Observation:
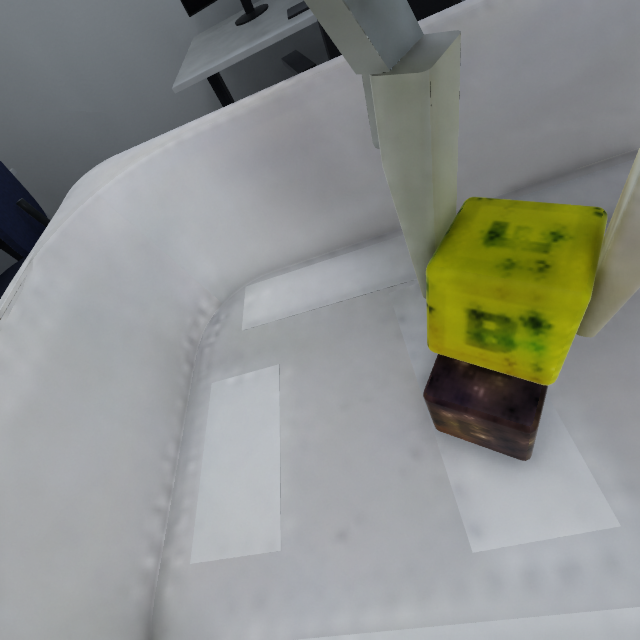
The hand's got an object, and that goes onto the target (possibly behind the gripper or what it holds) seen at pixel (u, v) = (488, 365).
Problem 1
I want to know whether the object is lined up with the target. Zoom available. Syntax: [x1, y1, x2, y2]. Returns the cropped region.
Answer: [320, 220, 620, 520]
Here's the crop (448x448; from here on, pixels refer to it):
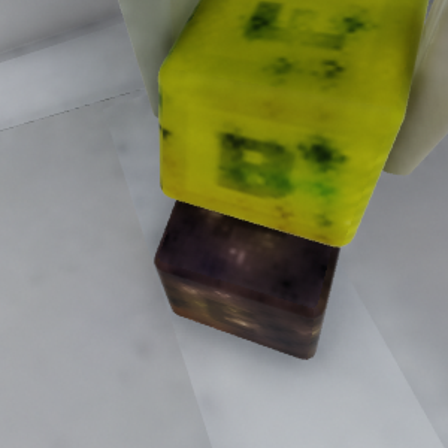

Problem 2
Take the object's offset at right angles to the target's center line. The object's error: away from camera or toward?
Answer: Away from the camera.

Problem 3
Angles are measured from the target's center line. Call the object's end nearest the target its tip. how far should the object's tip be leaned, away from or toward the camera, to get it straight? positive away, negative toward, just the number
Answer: +9°

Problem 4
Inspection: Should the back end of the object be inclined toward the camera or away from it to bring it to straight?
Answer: The back end should be inclined 9° toward the camera.

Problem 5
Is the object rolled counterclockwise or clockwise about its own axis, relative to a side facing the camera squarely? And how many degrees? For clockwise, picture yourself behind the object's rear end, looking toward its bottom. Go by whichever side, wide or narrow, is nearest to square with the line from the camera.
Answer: Clockwise, 7°

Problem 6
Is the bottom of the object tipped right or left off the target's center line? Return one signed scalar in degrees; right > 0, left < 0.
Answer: -7

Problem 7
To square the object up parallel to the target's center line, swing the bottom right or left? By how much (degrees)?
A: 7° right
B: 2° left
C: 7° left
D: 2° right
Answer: A
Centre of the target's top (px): (251, 217)
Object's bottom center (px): (268, 162)
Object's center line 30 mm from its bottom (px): (289, 52)
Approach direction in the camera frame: [0.36, 0.56, 0.75]
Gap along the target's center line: 12.6 mm
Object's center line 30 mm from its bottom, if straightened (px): (267, 70)
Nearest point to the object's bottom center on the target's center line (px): (249, 189)
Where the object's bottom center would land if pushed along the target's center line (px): (268, 191)
